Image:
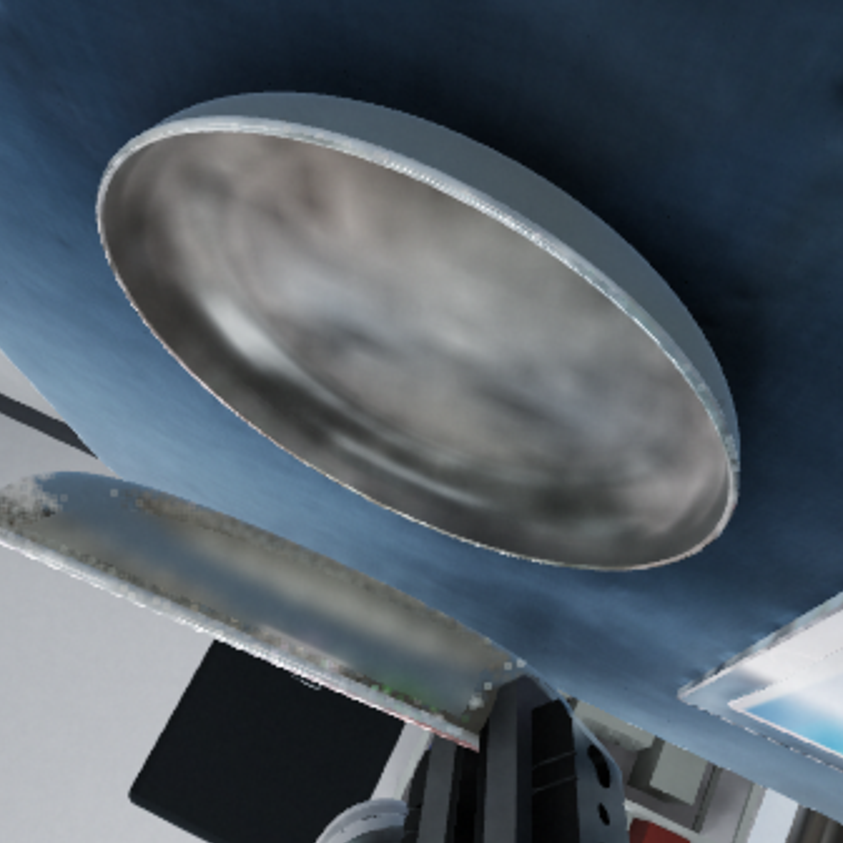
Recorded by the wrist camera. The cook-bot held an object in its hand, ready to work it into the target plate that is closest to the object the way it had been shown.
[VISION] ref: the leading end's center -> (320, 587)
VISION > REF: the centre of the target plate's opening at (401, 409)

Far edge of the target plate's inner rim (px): (359, 492)
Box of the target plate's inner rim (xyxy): [103, 135, 727, 566]
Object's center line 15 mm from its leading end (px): (291, 649)
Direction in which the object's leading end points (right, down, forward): [0.39, -0.90, 0.21]
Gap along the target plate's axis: 36.8 mm
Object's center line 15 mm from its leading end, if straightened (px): (288, 647)
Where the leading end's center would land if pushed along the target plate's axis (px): (392, 450)

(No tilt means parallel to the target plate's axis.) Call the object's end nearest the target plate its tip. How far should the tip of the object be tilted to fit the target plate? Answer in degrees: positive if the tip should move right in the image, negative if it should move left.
+3°

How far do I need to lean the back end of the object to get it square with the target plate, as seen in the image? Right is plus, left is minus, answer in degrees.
-3°

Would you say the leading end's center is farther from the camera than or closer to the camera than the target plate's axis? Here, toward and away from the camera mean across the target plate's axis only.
Farther

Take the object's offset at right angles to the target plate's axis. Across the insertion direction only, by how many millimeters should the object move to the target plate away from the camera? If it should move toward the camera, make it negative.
-24.1 mm

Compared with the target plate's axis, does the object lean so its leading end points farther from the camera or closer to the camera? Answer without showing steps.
Closer

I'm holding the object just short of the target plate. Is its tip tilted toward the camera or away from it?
Toward the camera.
